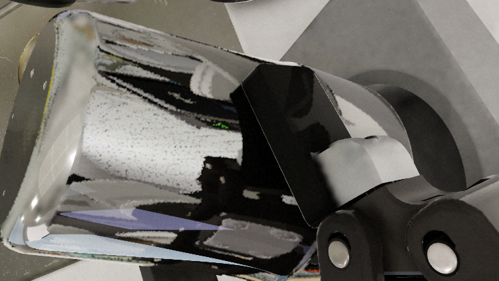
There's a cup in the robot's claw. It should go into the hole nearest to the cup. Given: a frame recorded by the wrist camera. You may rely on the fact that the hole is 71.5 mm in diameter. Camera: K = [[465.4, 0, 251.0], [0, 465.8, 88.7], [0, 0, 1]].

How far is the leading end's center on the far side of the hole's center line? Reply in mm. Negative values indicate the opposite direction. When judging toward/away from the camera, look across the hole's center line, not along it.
2.5
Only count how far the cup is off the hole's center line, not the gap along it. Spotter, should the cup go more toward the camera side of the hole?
Yes
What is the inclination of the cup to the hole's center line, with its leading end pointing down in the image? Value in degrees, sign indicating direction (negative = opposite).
9
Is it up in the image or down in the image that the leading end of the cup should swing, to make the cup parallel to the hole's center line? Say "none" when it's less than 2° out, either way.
up
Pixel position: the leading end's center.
[329, 179]
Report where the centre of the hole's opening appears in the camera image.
[373, 183]
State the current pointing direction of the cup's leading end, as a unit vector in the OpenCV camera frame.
[0.81, 0.25, 0.54]
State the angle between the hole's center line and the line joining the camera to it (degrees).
42°
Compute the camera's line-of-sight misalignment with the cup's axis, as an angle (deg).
46°
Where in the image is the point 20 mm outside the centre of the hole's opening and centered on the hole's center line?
[332, 185]
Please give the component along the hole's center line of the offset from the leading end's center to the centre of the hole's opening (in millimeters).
18.8 mm
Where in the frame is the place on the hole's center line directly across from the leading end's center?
[335, 184]
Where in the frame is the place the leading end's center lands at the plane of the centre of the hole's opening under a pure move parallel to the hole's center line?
[367, 178]
